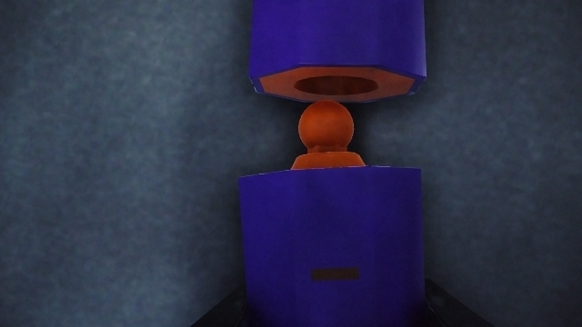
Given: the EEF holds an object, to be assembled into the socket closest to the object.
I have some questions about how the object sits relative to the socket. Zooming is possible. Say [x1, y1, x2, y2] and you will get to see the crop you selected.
[190, 30, 430, 270]
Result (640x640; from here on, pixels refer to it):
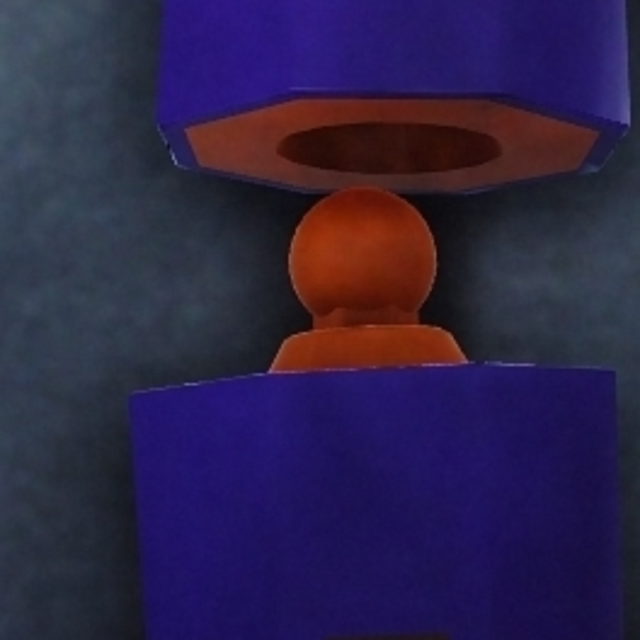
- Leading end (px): [358, 188]
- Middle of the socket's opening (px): [389, 148]
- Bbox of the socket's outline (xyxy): [280, 123, 498, 170]
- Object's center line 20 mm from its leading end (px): [372, 456]
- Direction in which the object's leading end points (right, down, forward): [-0.05, -0.99, 0.10]
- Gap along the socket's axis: 3.4 mm
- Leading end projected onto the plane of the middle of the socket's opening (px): [359, 143]
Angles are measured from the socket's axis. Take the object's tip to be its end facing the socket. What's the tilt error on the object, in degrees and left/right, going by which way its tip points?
4° left
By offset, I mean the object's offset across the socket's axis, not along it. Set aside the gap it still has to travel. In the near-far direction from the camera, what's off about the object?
It's too near the camera.
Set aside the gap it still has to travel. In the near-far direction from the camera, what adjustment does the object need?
Move it farther from the camera.
